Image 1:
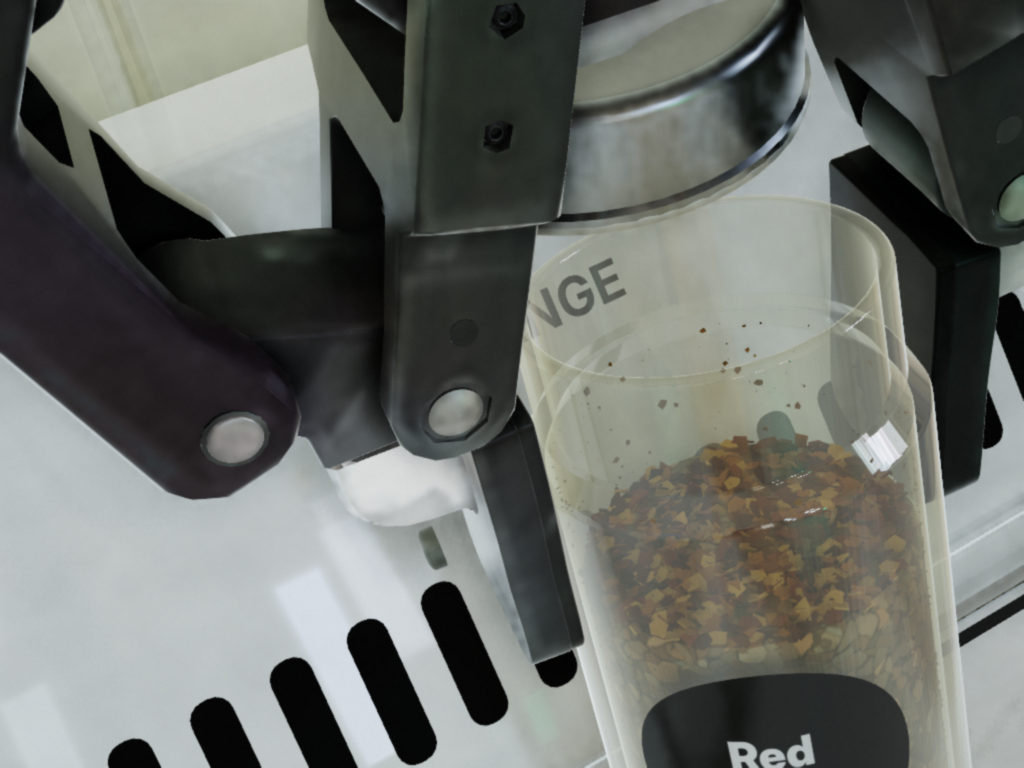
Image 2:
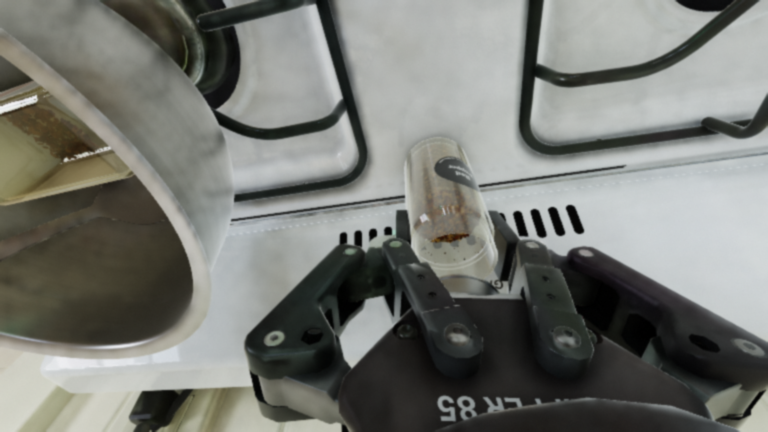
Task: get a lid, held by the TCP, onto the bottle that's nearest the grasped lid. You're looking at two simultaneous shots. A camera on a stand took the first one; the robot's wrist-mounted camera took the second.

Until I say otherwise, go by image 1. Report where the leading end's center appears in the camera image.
(594, 101)
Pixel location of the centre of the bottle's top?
(696, 280)
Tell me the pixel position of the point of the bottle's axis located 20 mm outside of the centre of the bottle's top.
(661, 94)
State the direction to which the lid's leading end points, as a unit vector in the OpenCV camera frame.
[0.15, 0.70, 0.70]
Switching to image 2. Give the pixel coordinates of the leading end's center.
(454, 314)
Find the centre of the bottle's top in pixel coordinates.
(454, 262)
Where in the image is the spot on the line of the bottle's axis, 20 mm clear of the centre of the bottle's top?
(461, 298)
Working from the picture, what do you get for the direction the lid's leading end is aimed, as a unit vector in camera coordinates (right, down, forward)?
[0.03, -0.40, 0.92]
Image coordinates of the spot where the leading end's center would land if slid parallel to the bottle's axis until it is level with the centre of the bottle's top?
(450, 290)
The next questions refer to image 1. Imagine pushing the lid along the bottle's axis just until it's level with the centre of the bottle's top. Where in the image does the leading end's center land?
(619, 216)
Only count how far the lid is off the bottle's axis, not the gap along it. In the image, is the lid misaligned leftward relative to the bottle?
Yes
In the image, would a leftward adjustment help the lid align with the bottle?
No
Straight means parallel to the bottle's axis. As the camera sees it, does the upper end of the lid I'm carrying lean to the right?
Yes
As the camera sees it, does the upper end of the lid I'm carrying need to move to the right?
No
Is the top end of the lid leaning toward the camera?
Yes
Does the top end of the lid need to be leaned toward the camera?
No
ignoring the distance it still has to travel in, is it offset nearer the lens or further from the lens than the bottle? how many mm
further from the lens, 19.2 mm
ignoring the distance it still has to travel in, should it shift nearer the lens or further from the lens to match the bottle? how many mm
nearer the lens, 19.2 mm
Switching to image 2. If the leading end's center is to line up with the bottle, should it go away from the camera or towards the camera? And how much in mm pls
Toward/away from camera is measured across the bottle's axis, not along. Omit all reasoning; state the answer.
Towards, 19.9 mm
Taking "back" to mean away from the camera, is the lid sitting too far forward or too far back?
too far back
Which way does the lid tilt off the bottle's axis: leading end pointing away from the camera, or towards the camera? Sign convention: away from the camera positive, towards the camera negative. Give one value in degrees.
14
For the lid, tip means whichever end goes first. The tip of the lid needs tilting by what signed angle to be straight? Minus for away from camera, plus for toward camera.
+14°
